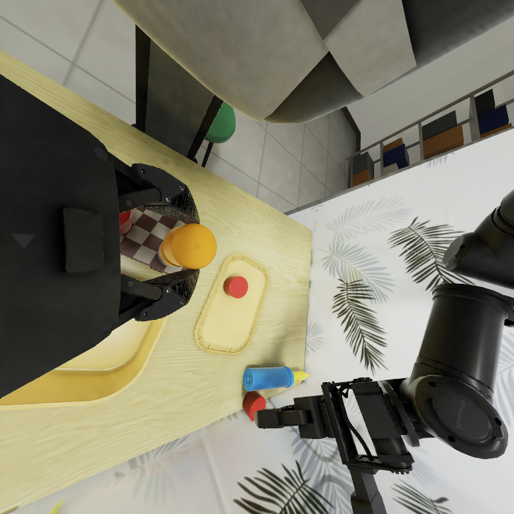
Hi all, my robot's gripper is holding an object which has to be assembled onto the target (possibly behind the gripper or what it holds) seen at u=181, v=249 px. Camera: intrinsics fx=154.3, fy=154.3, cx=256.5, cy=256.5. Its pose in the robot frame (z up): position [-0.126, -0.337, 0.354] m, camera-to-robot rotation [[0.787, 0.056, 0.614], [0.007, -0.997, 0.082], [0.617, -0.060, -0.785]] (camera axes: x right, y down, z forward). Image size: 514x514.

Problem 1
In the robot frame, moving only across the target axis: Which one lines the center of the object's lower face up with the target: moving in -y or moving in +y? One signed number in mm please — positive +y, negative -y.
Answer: -0.3

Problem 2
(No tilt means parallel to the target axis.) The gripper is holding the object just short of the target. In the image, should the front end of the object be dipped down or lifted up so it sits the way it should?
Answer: down

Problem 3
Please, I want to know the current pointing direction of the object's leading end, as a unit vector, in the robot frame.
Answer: [-0.12, 0.11, -0.99]

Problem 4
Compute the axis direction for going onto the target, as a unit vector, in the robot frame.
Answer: [0.00, 0.00, -1.00]

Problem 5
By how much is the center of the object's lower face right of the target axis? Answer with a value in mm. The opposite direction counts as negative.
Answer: -4.2

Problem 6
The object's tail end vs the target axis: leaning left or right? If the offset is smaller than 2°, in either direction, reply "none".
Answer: Right

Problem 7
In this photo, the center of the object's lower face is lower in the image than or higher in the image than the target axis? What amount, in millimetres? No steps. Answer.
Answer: 0.4 mm higher

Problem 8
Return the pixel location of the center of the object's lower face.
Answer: x=185, y=246

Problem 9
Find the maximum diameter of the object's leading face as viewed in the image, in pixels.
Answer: 42

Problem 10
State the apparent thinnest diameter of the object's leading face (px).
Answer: 40

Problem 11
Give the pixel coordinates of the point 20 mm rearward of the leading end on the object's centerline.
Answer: x=191, y=246

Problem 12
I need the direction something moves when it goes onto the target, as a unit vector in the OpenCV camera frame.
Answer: [-0.62, 0.06, 0.79]

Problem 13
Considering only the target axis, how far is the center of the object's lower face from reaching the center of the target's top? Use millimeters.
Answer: Can't tell exactly when looking along the axis: about 34 to 62 mm. A side view would help.

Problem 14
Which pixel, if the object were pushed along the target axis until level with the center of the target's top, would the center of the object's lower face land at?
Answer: x=179, y=249
